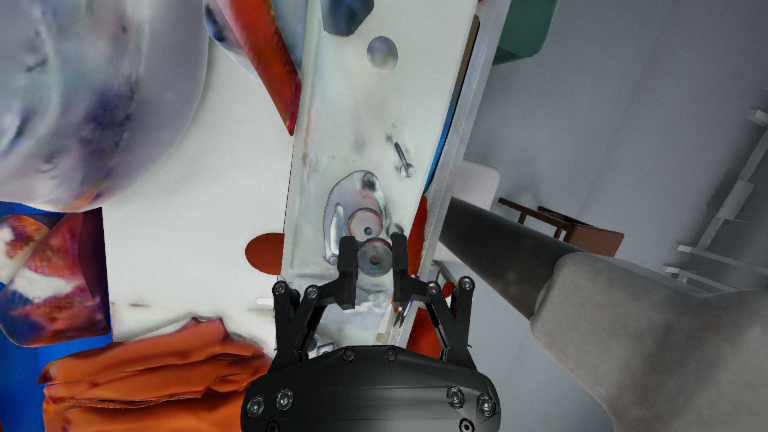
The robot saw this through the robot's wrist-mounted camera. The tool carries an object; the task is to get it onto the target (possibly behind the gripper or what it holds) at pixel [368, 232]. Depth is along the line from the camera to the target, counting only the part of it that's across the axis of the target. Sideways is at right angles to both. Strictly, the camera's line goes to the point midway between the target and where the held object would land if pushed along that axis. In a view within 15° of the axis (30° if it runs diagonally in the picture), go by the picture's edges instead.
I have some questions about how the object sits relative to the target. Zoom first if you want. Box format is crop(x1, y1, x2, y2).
crop(310, 180, 410, 280)
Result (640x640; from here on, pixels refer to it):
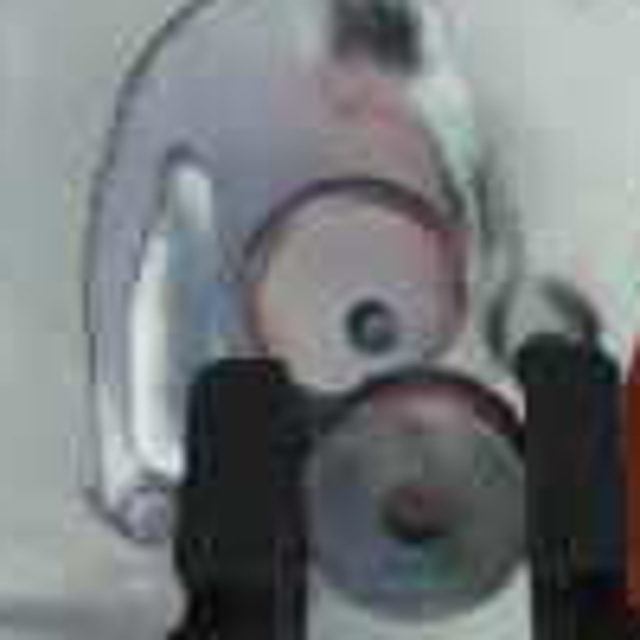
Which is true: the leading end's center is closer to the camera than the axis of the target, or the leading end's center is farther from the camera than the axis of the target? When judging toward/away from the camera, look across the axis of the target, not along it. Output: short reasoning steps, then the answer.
Leading end at x=423, y=475, target at x=374, y=335
Gap along the axis ≈ 30.4 mm
Pushed straight on, it lands at x=372, y=354
Its miss has a component of 17.0 px farther from the camera
Scale that way ≈ 8.26 px/mm
Offset = 17.0 / 8.26 = 2.1 mm
Final answer: Farther
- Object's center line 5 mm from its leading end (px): x=419, y=496
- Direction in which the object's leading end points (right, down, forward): [0.03, -0.22, 0.97]
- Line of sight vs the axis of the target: 23°
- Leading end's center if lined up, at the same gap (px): x=425, y=452
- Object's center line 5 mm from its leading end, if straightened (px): x=433, y=500
